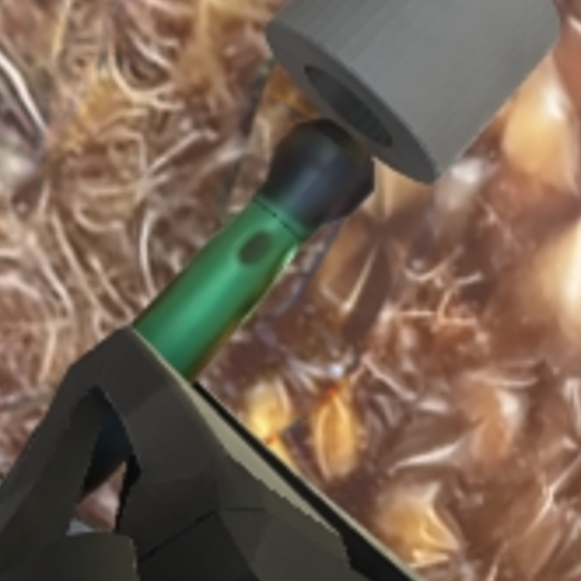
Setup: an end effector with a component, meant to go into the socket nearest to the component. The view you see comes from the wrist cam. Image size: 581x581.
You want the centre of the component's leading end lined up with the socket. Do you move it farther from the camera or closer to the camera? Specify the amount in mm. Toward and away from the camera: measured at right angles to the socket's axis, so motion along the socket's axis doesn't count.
Unclear from this view: probably between 8 mm closer and 5 mm farther. A closer look or another angle would help.

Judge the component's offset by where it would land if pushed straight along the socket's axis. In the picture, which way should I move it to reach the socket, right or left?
left

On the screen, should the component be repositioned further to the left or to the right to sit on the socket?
It should be repositioned further to the left.

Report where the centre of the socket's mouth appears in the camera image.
(348, 106)

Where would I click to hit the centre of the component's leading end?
(347, 141)

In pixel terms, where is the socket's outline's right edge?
(392, 147)

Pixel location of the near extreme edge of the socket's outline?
(356, 96)

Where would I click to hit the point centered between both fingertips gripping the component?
(136, 376)

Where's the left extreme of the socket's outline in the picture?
(304, 66)

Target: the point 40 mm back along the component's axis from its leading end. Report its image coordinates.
(201, 307)

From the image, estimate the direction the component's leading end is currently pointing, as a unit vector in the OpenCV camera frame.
[0.64, -0.71, 0.28]

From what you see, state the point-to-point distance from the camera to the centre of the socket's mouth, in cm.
20.7 cm

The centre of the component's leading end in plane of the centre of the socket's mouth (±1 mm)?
No

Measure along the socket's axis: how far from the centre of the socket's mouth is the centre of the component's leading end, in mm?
6 mm

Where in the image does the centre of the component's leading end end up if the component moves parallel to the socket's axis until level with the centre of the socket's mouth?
(367, 119)
